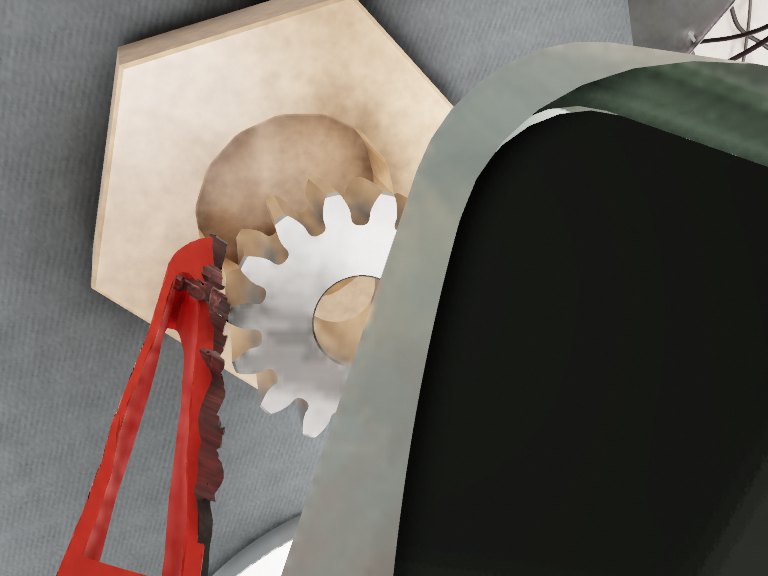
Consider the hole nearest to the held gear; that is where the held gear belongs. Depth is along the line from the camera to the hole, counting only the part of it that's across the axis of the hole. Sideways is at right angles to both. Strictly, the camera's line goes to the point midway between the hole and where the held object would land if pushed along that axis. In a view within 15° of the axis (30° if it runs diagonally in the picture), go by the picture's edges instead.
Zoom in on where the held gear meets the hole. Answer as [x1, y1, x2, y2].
[100, 30, 500, 430]
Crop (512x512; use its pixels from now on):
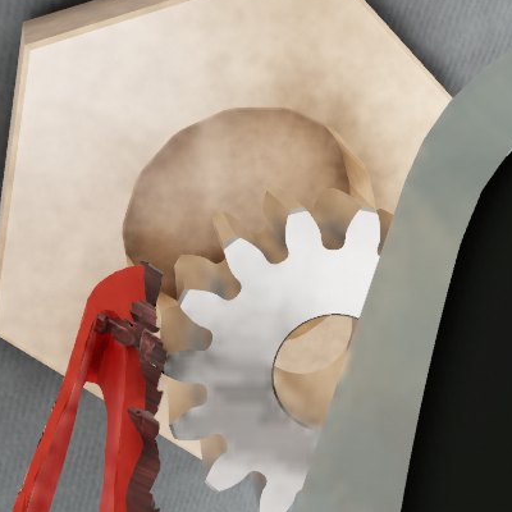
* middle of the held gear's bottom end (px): (303, 325)
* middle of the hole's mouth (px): (255, 235)
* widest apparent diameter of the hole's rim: 259 px
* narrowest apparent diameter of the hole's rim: 236 px
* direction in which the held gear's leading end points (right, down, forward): [-0.21, -0.24, 0.95]
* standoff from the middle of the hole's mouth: 2.03 cm
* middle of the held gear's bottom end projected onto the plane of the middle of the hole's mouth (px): (271, 273)
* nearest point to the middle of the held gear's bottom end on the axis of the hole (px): (286, 284)
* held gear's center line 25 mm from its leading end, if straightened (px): (354, 411)
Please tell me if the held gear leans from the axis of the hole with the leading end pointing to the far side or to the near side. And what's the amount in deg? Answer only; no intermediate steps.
far side, 15°
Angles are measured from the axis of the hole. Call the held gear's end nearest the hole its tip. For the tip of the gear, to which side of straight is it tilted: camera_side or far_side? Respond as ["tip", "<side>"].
["tip", "far_side"]
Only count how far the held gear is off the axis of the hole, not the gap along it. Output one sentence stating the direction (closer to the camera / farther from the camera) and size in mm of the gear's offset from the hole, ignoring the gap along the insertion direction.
The gear is 7.6 mm farther from the camera.
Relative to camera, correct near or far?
Near
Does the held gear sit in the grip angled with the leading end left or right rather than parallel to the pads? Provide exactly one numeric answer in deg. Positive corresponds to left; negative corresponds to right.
0
